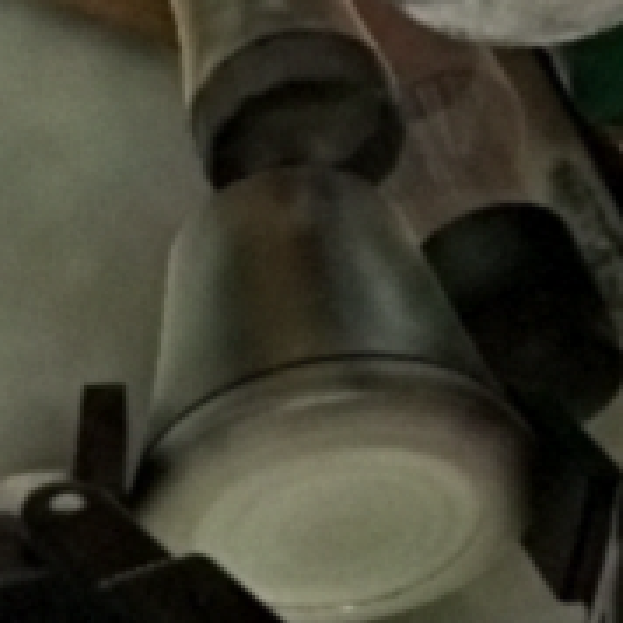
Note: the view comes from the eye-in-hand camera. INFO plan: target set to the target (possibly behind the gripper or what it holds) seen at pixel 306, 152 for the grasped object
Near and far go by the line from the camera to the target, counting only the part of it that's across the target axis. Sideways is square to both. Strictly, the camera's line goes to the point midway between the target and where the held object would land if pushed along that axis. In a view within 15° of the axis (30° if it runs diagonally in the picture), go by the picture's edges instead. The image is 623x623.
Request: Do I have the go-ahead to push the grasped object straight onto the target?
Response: No. Swing the grasped object's rear end 10° to the far side, pivoting on its leading end. Move the grasped object 8.8 mm right. Then slide it straight on.

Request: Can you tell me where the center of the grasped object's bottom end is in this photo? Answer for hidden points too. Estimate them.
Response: [292, 266]

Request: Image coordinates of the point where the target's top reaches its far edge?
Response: [322, 217]

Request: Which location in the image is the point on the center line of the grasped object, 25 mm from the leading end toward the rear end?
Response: [310, 361]

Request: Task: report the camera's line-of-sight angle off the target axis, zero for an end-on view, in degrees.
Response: 46

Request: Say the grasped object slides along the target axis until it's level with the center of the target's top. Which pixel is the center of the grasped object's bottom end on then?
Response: [266, 162]

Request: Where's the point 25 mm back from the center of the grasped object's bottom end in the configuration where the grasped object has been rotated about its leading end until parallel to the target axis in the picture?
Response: [317, 374]
